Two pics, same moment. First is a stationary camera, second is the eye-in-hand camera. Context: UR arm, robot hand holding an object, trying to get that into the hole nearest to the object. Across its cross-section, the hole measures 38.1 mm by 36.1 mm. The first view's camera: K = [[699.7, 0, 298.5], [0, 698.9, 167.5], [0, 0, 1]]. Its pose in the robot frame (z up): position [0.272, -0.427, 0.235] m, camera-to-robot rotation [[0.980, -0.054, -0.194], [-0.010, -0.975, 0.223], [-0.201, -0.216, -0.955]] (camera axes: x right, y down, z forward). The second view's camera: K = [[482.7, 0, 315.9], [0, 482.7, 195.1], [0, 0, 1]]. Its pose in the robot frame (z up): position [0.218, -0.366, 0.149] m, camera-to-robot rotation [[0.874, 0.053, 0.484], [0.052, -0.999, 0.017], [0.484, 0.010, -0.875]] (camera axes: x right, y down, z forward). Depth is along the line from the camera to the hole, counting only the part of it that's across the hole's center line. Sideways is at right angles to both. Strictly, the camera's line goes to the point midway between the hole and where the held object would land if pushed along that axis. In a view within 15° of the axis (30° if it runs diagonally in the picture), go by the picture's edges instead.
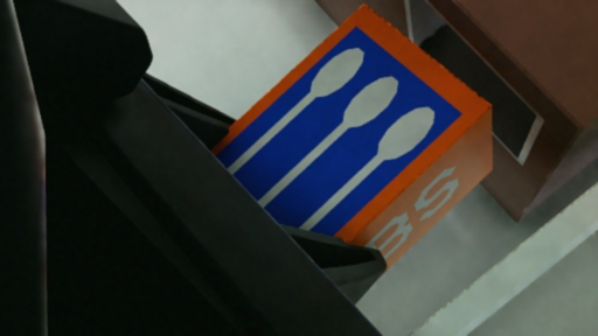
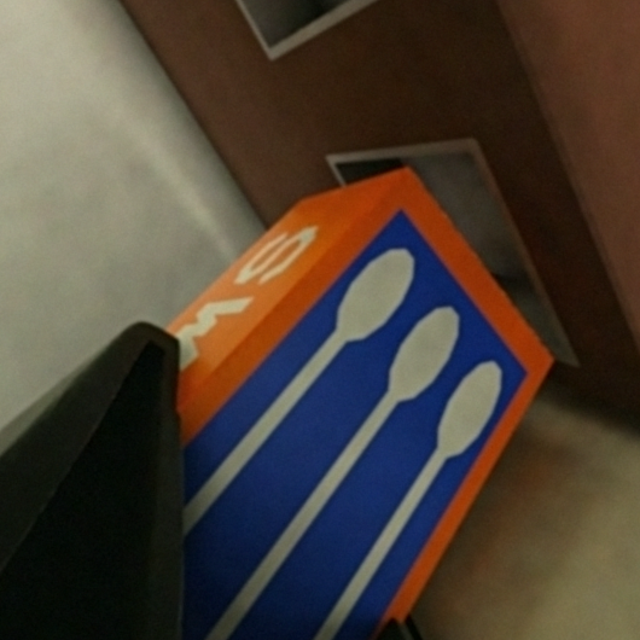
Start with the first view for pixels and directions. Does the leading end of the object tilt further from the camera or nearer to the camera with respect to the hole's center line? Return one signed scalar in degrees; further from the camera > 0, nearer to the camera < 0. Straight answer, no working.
4
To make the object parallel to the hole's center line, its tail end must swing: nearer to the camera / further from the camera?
further
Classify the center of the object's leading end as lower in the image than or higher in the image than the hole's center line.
higher
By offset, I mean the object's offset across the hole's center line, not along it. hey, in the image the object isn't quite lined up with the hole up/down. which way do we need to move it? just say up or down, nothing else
down
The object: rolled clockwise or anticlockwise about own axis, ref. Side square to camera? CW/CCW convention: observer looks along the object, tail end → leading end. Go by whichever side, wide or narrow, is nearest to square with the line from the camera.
anticlockwise
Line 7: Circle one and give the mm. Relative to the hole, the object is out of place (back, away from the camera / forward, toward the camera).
Forward, toward the camera, 1.8 mm
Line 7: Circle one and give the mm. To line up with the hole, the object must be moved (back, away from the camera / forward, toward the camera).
Back, away from the camera, 1.8 mm
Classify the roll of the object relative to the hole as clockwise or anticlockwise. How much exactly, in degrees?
9 deg anticlockwise
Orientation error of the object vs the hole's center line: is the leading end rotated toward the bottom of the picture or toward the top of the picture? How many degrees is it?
4 deg up
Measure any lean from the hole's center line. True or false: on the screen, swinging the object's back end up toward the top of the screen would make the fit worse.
False
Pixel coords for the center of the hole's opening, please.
(466, 77)
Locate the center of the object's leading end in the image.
(432, 89)
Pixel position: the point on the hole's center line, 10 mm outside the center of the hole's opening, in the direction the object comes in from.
(431, 105)
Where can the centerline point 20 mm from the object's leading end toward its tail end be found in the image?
(366, 151)
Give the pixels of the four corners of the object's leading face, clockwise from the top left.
(363, 2), (493, 105), (493, 169), (386, 77)
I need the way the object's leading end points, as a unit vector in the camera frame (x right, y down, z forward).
[0.73, -0.68, 0.06]
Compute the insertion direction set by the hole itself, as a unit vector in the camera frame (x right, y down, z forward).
[0.77, -0.63, -0.02]
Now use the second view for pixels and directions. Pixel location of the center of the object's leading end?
(410, 268)
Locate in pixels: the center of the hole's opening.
(435, 248)
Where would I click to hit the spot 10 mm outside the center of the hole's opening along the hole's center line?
(399, 283)
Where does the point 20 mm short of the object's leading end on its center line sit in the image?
(334, 360)
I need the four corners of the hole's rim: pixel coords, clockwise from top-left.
(333, 163), (470, 150), (566, 356), (414, 307)
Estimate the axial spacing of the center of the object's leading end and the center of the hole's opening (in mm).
8.0
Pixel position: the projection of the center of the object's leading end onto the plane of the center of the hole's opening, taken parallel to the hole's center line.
(440, 239)
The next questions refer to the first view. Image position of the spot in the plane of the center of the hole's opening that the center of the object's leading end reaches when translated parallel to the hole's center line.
(460, 66)
